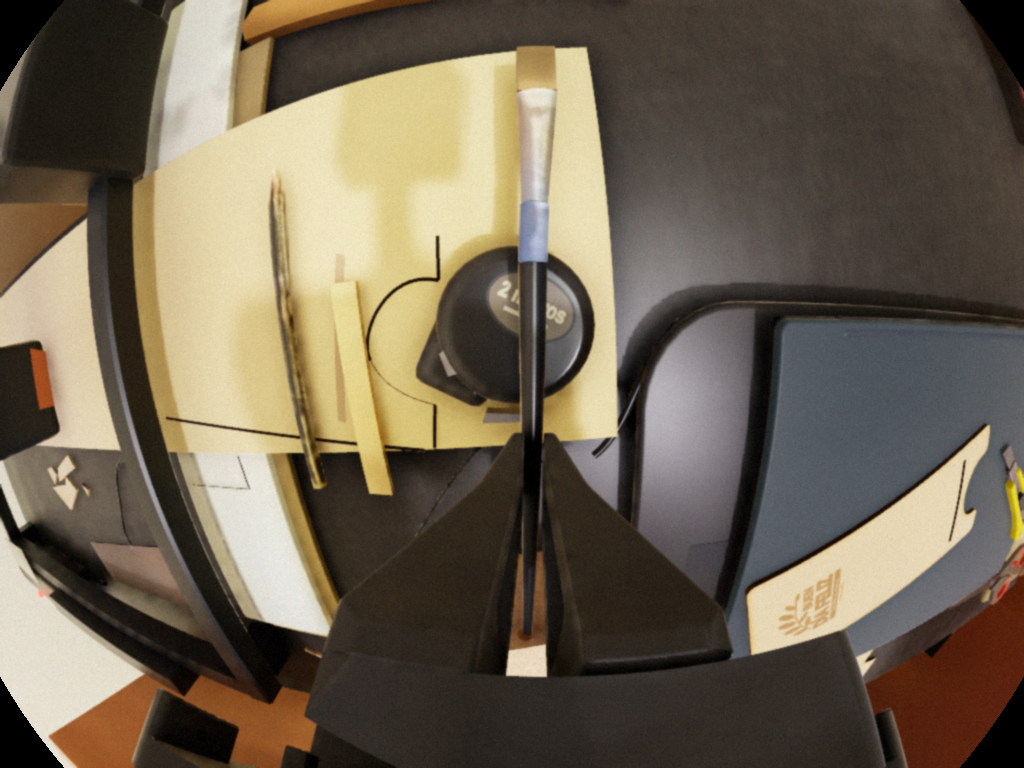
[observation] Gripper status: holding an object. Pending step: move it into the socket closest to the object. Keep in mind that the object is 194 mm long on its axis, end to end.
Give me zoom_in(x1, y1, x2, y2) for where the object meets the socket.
zoom_in(480, 560, 580, 660)
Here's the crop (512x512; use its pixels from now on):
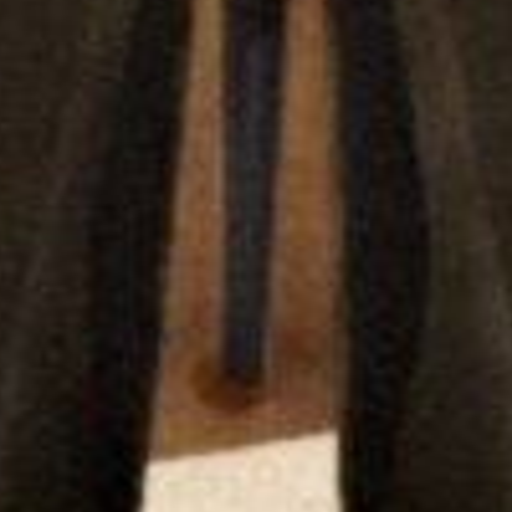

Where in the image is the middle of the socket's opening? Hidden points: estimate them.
(234, 381)

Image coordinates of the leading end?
(243, 371)

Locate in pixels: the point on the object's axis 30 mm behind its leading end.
(256, 66)

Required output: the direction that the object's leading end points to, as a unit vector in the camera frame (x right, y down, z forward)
[-0.01, 0.98, 0.21]

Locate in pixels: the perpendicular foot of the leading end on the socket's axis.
(234, 371)

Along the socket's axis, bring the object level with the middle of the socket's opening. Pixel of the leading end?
(243, 381)

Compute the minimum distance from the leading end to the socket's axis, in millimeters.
0.6 mm
